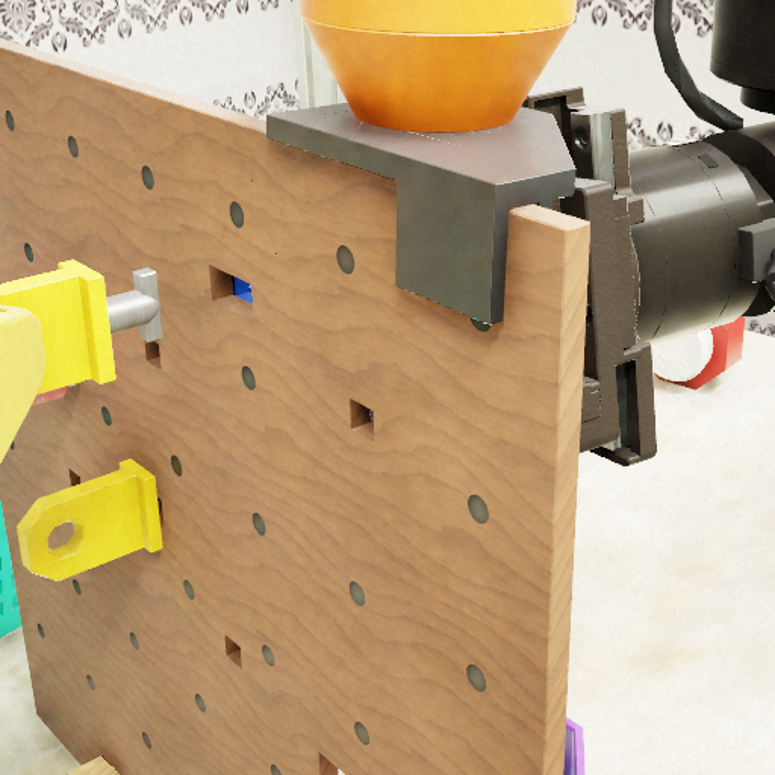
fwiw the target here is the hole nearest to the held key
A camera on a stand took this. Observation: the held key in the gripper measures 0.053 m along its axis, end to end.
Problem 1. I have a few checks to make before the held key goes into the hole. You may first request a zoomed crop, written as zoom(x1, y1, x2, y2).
zoom(0, 150, 340, 490)
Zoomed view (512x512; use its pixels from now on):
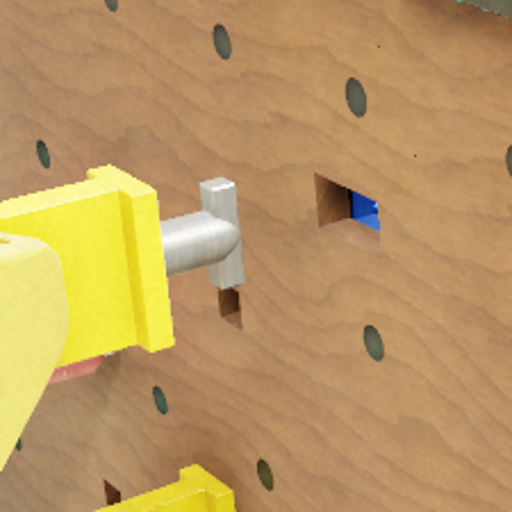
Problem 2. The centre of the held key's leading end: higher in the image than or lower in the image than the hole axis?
Higher
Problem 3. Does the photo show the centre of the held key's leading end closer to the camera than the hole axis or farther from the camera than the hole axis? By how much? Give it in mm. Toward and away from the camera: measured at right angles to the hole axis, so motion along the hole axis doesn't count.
Closer, 0.8 mm
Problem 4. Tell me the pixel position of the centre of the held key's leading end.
[234, 230]
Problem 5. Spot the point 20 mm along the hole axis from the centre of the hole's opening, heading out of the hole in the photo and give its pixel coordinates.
[233, 247]
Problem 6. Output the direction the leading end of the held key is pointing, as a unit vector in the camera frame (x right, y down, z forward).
[0.79, -0.27, 0.55]
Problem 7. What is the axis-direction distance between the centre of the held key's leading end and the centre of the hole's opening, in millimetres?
19.5 mm
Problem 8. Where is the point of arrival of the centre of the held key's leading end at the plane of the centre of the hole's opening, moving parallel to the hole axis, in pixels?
[346, 199]
